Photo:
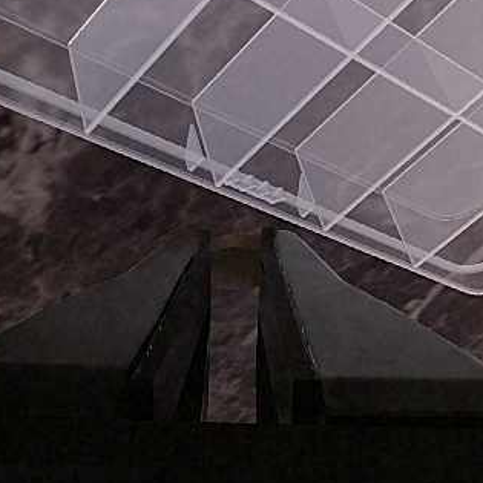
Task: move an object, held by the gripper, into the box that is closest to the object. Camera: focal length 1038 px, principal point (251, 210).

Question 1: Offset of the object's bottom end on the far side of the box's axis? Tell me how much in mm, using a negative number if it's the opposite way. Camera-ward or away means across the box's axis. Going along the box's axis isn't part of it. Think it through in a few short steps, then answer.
Leading end at (237, 248), box at (336, 152)
Gap along the axis ≈ 3.3 mm
Pushed straight in, it lands at (232, 232)
Its miss has a component of 40.6 px away from the camera
Scale that way ≈ 3.86 px/mm
Offset = 40.6 / 3.86 = 10.5 mm
Answer: +10.5

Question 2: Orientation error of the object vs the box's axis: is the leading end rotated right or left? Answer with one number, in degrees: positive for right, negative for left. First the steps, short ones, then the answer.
Leading end at (237, 248)
10 mm back along its center line: (235, 298)
If it were straight, that would be at (252, 296)
The difference has a component of 16.4 px left
At about 6.3 px/mm, that's 16.4 / 6.3 = 2.6 mm
Its back end leans asin(2.6 / 10) = 15° that way, so its leading end points right
Answer: +15
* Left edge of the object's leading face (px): (202, 252)
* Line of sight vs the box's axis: 50 deg
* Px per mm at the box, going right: 6.4
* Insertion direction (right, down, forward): [-0.25, -0.74, 0.62]
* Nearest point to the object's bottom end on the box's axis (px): (343, 167)
